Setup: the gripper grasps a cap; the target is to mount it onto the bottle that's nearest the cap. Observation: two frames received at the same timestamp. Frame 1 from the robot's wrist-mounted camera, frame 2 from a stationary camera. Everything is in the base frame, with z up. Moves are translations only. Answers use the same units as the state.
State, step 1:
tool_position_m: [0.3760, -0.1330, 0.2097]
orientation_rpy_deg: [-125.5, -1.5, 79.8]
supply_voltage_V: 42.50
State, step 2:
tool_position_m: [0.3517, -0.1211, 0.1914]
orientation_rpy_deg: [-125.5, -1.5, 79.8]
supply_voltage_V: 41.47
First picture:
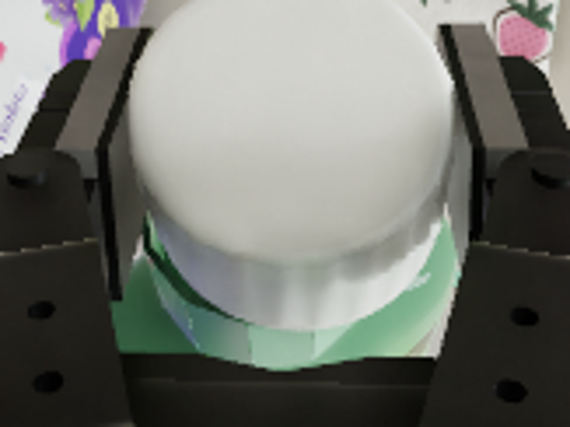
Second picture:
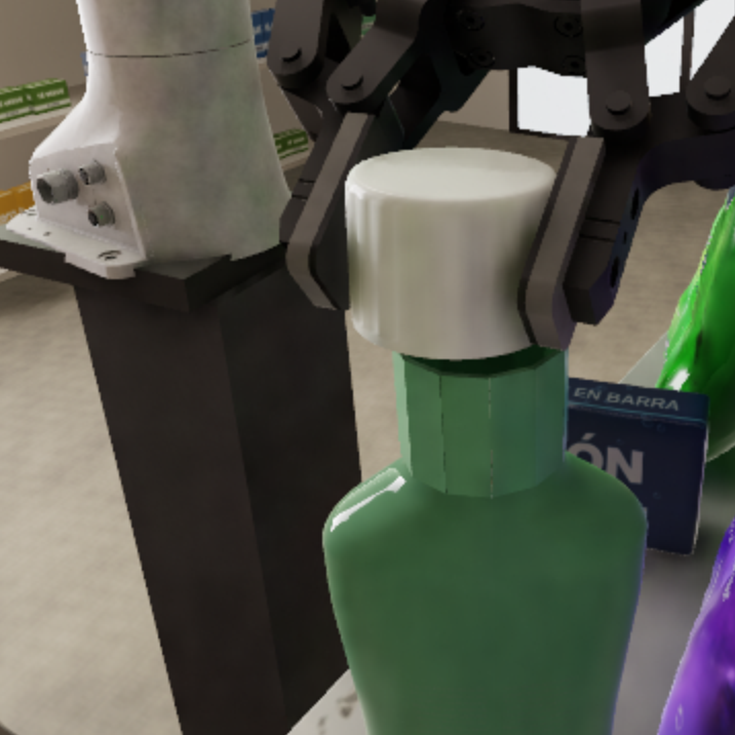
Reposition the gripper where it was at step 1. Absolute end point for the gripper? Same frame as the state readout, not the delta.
[0.3760, -0.1330, 0.2097]

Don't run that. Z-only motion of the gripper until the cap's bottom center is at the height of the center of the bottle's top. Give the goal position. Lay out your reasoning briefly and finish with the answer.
Now at [0.3517, -0.1211, 0.1914]
Move by [0.0000, 0.0000, -0.0032]
x: 0.3517 + 0.0000 = 0.3517
y: -0.1211 + 0.0000 = -0.1211
z: 0.1914 - 0.0032 = 0.1882
So: [0.3517, -0.1211, 0.1882]

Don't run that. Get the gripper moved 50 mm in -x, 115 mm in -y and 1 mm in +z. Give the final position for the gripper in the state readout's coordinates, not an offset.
[0.3017, -0.2361, 0.1924]
